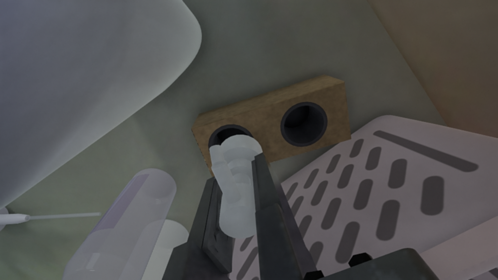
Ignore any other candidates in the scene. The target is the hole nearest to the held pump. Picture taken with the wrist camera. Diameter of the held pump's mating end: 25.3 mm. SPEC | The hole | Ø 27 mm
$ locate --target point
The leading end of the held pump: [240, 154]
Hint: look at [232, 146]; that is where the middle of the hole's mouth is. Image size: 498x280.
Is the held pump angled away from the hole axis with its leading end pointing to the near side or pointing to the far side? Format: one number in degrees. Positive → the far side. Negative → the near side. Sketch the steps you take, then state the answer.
If it were straight, the held pump would be seen about 27° from end-on
It's seen about 27° from end-on
Its back end leans 27 - 27 = 0°
Answer: 0

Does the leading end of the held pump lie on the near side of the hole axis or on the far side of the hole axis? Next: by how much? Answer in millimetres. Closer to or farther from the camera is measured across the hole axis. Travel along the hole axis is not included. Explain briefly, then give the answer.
Leading end at [240, 154], hole at [232, 146]
Gap along the axis ≈ 23.2 mm
Pushed straight in, it lands at [239, 138]
Its miss has a component of 8.3 px to the near side
Scale that way ≈ 1.37 px/mm
Offset = 8.3 / 1.37 = 6.1 mm
Answer: 6.1 mm to the near side

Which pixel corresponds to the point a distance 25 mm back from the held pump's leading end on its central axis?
[240, 179]

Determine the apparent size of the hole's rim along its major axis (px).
40

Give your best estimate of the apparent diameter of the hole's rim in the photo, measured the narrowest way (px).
36

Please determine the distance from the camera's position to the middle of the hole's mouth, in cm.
14.7 cm

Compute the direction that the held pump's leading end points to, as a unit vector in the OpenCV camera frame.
[-0.03, -0.39, 0.92]

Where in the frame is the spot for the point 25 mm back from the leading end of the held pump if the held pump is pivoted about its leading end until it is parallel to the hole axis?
[241, 179]

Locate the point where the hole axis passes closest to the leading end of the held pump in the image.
[231, 164]
